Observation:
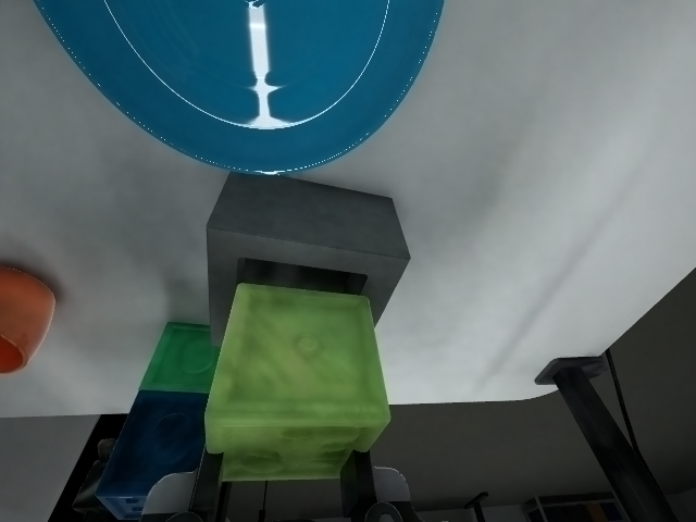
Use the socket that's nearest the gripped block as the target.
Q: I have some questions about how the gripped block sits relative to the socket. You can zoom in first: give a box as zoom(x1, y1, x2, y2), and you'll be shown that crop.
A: zoom(120, 210, 430, 520)
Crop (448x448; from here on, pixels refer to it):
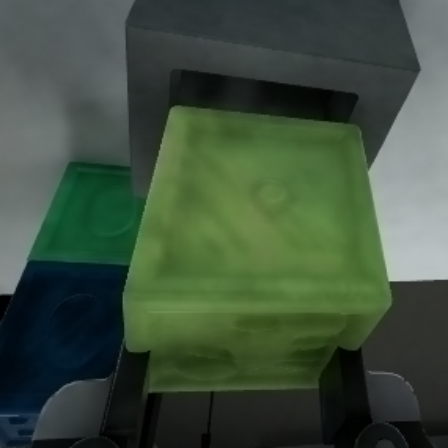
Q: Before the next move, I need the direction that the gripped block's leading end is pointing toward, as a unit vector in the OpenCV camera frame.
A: [-0.09, -0.65, 0.76]
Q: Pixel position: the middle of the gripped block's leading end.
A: (256, 171)
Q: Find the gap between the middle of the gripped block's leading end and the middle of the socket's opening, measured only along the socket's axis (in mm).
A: 10.0
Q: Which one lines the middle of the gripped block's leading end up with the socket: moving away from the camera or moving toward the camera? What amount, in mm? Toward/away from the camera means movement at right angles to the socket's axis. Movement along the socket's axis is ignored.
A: 2.9 mm toward
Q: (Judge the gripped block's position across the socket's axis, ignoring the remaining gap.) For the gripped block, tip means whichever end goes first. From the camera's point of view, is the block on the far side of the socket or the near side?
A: The far side
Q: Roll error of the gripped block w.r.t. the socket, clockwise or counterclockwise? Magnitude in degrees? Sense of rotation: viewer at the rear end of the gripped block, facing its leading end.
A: 1° counterclockwise
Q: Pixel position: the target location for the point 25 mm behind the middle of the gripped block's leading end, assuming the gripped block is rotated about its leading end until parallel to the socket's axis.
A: (251, 244)
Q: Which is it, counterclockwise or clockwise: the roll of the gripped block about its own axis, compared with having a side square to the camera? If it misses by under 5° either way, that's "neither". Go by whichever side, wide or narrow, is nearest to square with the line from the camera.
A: Clockwise
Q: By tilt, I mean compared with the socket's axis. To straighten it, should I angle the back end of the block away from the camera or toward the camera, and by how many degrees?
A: Away from the camera, 2 degrees
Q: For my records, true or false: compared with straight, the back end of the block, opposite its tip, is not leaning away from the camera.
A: True
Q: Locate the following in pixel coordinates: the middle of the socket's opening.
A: (255, 141)
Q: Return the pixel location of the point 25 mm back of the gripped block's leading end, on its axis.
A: (253, 242)
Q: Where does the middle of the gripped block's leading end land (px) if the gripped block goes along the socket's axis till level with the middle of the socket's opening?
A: (257, 146)
